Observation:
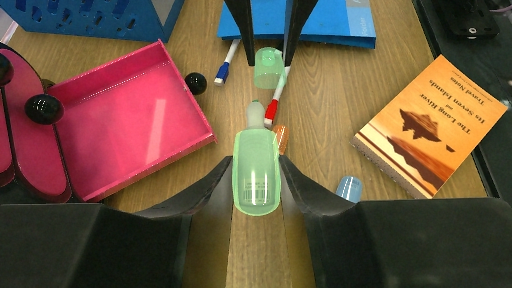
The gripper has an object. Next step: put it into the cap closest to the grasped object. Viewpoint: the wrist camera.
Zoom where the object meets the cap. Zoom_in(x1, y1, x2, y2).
zoom_in(200, 40, 310, 150)
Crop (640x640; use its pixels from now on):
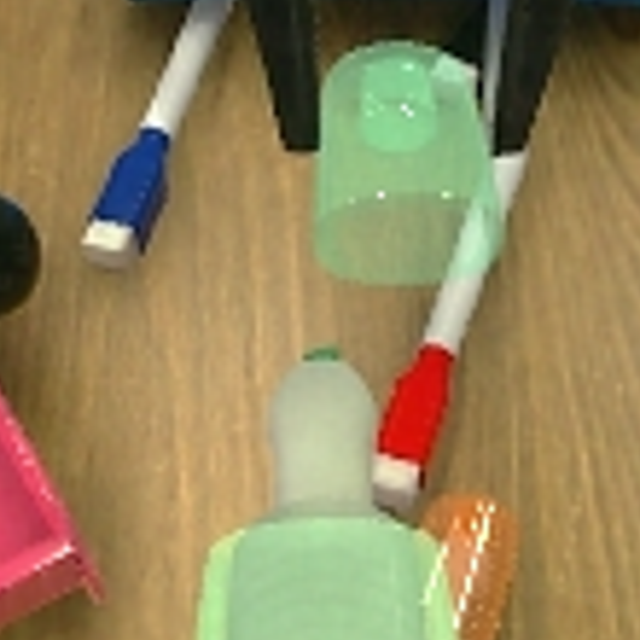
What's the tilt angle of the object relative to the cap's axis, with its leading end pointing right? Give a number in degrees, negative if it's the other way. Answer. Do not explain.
0
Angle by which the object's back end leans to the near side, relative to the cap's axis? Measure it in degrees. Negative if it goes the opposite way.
1
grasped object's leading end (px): (321, 348)
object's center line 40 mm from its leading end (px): (325, 612)
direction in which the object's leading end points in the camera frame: [-0.01, -0.79, 0.61]
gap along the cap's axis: 21.3 mm
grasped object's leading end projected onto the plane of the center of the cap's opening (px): (319, 233)
